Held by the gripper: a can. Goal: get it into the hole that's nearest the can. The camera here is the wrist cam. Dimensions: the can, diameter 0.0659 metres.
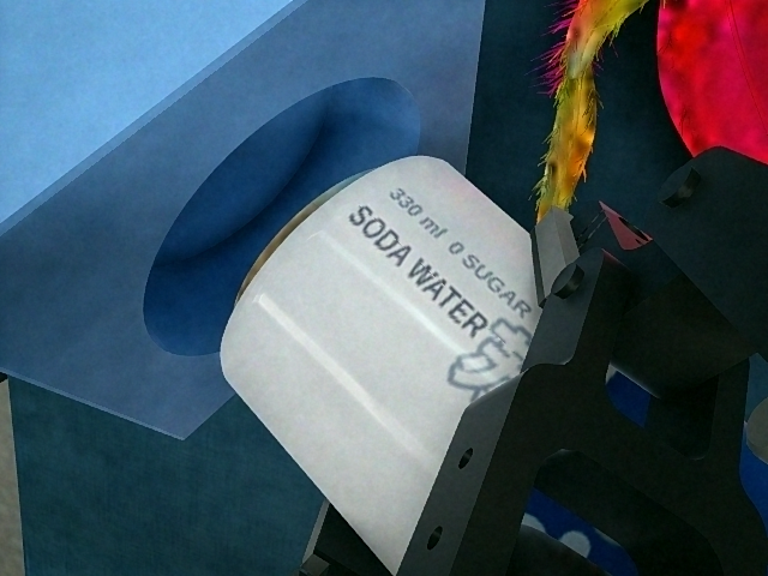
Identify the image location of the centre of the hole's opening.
(297, 230)
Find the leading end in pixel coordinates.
(323, 256)
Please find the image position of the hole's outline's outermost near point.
(224, 158)
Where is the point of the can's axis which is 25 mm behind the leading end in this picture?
(401, 335)
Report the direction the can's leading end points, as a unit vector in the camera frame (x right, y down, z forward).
[-0.68, -0.67, 0.29]
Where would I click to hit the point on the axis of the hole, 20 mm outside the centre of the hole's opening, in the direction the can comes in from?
(363, 294)
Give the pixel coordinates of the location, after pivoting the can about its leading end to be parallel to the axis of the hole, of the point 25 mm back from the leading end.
(402, 333)
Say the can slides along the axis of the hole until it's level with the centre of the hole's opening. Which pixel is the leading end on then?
(312, 245)
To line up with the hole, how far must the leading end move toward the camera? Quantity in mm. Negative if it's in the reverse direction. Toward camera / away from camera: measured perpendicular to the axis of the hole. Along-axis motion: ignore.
11.0
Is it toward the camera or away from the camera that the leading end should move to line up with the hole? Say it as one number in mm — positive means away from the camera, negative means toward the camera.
-11.0
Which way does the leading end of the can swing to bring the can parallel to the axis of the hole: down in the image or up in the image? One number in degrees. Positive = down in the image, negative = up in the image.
1
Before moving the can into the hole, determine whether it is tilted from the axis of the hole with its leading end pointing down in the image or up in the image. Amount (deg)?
1° up
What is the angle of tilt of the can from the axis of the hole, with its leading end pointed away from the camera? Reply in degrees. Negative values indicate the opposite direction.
0
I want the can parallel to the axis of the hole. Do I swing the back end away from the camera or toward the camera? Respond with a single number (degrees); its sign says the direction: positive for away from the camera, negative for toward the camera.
0
